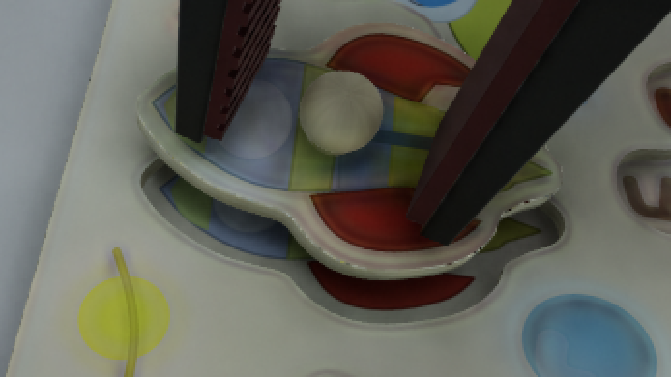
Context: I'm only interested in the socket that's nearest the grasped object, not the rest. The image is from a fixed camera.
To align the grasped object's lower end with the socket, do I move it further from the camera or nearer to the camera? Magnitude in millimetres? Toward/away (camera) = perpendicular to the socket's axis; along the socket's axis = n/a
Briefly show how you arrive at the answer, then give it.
Leading end at [346, 145], socket at [348, 195]
Gap along the axis ≈ 6.3 mm
Pushed straight in, it lands at [342, 168]
Its miss has a component of 26.1 px further from the camera
Scale that way ≈ 4.61 px/mm
Offset = 26.1 / 4.61 = 5.7 mm
Final answer: 5.7 mm nearer
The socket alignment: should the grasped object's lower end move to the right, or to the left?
Right
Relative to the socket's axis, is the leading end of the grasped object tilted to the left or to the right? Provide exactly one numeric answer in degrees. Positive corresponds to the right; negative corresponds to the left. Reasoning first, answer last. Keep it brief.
Leading end at [346, 145]
10 mm back along its center line: [359, 116]
If it were straight, that would be at [352, 107]
The difference has a component of 8.4 px to the right
At about 6.35 px/mm, that's 8.4 / 6.35 = 1.3 mm
Its back end leans asin(1.3 / 10) = 7° that way, so its leading end points to the left
Final answer: -7
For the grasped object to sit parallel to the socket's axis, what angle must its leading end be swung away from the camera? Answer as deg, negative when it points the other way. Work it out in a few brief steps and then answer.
If it were straight, the grasped object would be seen about 39° from end-on
It's seen about 31° from end-on
Its back end leans 39 - 31 = 8° nearer to the camera, so its leading end points further from the camera
Final answer: -8
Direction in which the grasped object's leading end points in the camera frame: [-0.01, 0.35, 0.94]
